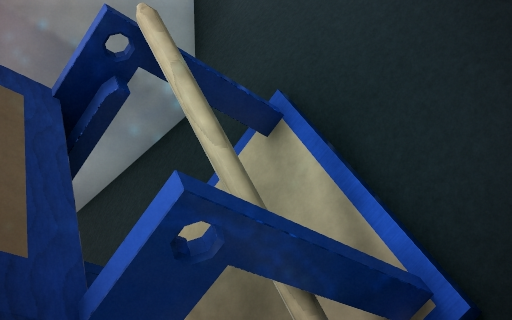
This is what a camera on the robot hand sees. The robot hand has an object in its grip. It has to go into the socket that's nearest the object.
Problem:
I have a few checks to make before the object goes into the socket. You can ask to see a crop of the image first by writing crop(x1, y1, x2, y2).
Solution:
crop(50, 0, 170, 120)
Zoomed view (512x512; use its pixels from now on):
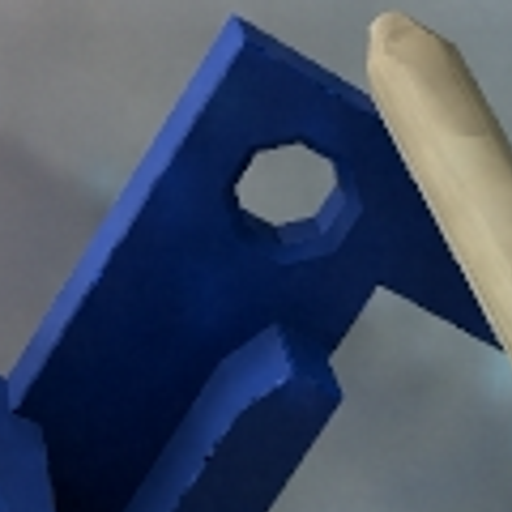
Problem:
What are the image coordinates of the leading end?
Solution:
[388, 25]
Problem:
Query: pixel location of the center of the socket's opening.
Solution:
[292, 199]
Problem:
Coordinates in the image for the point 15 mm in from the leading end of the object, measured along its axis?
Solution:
[453, 145]
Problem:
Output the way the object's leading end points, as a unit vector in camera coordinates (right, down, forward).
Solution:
[-0.45, -0.80, 0.40]
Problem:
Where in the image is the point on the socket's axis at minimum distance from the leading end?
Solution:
[306, 233]
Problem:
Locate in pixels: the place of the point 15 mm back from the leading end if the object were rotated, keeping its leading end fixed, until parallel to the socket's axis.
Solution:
[423, 81]
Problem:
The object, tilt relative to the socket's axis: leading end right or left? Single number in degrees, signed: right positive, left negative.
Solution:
-0.4
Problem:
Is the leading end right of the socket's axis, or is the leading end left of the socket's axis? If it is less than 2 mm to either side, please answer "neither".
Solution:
right
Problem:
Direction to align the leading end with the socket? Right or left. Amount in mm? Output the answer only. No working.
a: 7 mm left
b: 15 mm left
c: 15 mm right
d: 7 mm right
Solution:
b
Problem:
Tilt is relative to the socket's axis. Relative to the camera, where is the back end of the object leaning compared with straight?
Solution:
Away from the camera
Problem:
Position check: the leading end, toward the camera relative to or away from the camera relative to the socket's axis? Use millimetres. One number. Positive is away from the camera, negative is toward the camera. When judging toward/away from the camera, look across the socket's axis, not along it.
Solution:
-14
